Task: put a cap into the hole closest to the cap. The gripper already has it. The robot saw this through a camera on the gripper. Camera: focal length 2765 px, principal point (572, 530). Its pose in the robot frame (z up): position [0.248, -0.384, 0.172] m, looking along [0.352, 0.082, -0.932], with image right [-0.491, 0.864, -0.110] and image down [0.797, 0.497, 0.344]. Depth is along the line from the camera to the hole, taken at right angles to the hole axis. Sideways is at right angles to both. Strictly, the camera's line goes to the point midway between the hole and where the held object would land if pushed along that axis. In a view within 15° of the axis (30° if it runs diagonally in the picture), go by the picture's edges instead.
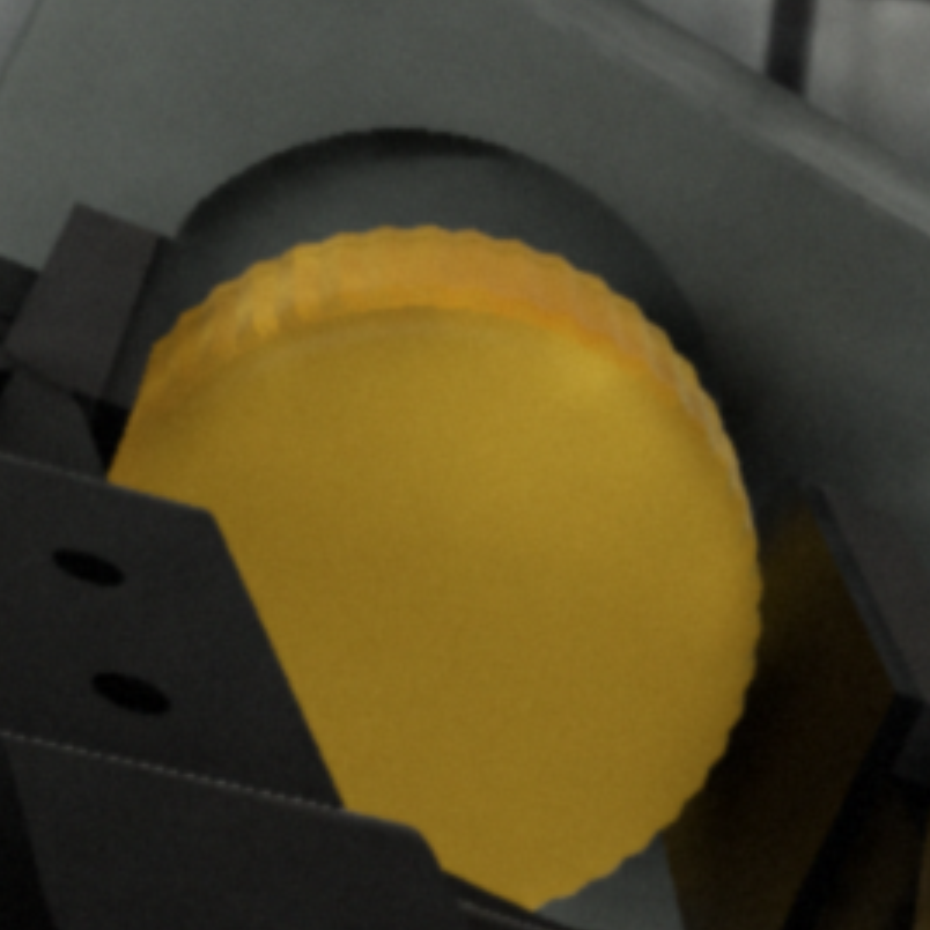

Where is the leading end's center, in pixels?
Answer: (415, 547)

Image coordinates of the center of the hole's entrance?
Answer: (411, 438)

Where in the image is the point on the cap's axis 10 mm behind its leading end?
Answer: (419, 607)

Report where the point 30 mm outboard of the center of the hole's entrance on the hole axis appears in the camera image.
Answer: (324, 604)

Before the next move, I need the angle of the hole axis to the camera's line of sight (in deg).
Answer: 21

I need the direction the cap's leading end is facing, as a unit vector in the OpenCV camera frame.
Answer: [-0.07, -0.34, 0.94]

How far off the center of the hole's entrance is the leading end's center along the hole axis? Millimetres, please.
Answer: 19 mm

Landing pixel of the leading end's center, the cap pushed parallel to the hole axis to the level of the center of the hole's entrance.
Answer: (462, 447)

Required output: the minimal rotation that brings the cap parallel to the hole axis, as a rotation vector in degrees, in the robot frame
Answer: [9, 6, 0]

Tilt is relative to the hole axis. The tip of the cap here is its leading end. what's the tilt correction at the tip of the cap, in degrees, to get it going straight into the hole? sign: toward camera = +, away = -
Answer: +5°

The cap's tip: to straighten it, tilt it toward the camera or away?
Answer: Toward, by 5°.

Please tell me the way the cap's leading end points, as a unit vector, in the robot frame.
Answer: [0.10, -0.15, -0.98]

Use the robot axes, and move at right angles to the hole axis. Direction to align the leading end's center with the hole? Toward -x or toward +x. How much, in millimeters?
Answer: 1 mm +x

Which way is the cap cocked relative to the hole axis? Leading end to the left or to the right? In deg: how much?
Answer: 9° left

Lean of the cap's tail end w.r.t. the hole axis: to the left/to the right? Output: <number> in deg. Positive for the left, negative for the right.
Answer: -9
